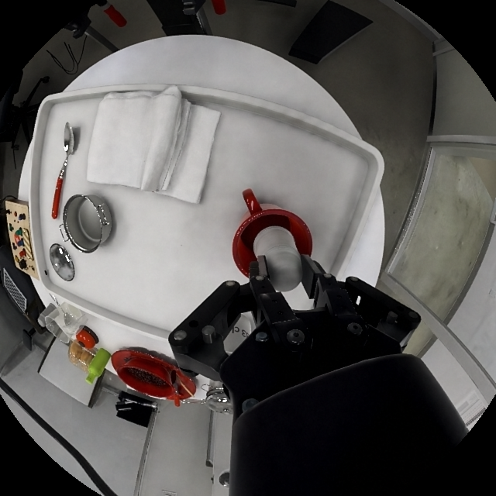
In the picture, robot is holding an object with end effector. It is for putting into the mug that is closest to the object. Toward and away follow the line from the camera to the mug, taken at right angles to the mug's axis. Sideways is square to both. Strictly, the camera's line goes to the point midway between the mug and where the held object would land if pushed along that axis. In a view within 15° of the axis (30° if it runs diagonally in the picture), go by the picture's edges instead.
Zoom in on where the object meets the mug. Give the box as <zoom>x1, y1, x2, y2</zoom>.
<zoom>200, 190, 350, 340</zoom>
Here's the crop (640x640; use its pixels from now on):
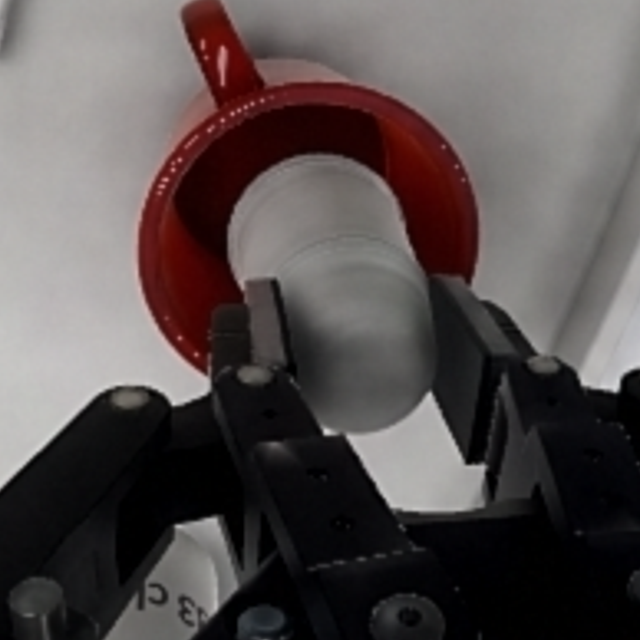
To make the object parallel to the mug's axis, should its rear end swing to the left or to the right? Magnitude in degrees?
0°
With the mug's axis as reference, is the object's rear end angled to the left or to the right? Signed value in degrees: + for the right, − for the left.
0
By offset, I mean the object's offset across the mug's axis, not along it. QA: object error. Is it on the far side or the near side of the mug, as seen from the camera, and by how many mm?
Near side, 5.4 mm
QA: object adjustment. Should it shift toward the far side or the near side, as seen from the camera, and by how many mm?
Far side, 5.4 mm
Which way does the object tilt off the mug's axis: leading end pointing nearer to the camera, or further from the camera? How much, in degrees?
further, 1°
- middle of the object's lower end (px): (316, 239)
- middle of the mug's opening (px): (315, 257)
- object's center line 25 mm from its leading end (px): (332, 278)
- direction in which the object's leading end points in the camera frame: [-0.02, -0.36, 0.93]
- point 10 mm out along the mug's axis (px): (321, 272)
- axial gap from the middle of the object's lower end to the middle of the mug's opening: 2.4 mm
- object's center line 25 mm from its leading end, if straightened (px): (332, 279)
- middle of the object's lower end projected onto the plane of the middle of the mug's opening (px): (315, 236)
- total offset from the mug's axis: 5.7 mm
